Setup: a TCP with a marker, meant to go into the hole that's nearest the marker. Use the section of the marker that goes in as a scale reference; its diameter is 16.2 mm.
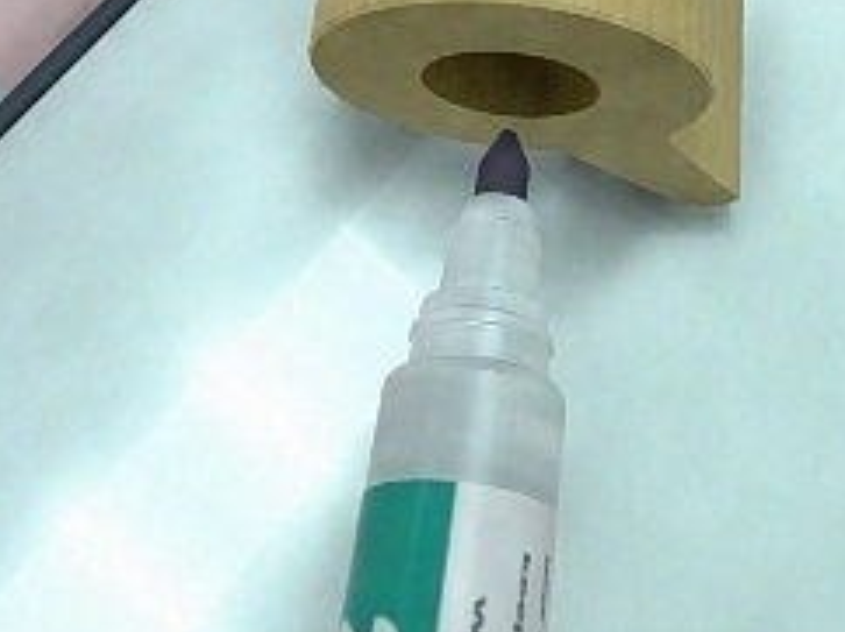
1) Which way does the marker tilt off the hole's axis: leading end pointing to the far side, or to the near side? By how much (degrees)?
Far side, 11.8 degrees
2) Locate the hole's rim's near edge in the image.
(513, 52)
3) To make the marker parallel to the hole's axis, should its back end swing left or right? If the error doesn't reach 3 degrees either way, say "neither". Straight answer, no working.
neither
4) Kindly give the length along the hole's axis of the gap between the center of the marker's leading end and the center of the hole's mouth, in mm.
4.8 mm
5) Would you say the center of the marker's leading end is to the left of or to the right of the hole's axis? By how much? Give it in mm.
Right, 0.4 mm
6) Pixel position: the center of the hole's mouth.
(510, 86)
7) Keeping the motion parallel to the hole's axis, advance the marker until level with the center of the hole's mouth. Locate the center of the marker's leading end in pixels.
(513, 87)
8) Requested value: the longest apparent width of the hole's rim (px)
181 px
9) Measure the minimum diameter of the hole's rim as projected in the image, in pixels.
64 px
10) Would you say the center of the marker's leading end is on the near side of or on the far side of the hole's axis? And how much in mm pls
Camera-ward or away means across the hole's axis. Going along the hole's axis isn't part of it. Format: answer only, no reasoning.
Far side, 0.1 mm
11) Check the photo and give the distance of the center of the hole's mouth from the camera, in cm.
12.5 cm
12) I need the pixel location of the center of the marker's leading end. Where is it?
(509, 131)
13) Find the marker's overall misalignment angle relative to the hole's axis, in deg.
11.9 degrees
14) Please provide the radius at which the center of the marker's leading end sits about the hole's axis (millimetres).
0.4 mm
